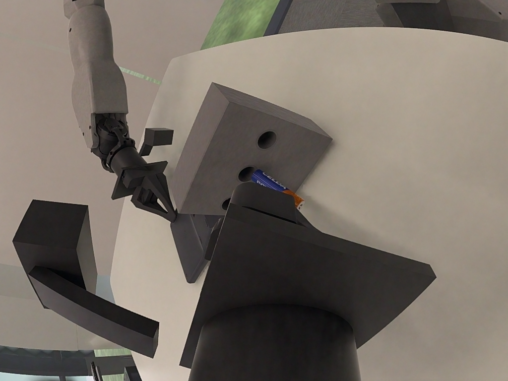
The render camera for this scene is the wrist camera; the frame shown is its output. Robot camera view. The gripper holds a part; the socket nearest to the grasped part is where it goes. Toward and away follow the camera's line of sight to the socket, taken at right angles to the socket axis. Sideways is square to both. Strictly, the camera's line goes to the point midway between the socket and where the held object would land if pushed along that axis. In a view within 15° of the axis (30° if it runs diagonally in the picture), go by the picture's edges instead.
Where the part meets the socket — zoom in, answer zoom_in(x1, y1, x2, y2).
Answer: zoom_in(210, 120, 310, 220)
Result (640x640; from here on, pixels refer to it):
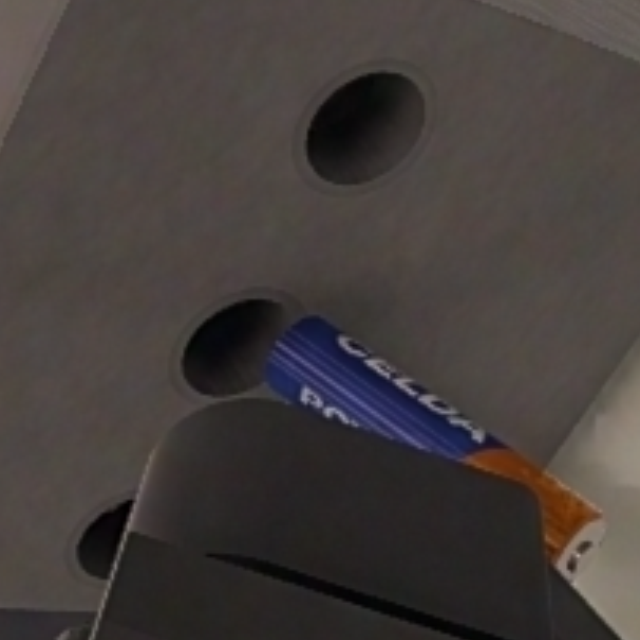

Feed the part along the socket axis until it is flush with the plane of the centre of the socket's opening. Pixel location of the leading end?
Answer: (282, 334)

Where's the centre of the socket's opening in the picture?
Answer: (239, 348)

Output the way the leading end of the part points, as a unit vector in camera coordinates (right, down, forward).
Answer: [-0.69, -0.52, 0.51]

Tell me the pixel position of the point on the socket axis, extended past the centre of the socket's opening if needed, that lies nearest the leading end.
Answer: (249, 365)

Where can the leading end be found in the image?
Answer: (293, 350)

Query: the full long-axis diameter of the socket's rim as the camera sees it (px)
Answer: 125

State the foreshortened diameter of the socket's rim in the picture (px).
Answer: 84

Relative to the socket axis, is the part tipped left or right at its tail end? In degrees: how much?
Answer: 18° right

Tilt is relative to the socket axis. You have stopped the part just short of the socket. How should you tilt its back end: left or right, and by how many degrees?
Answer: Left, 18°
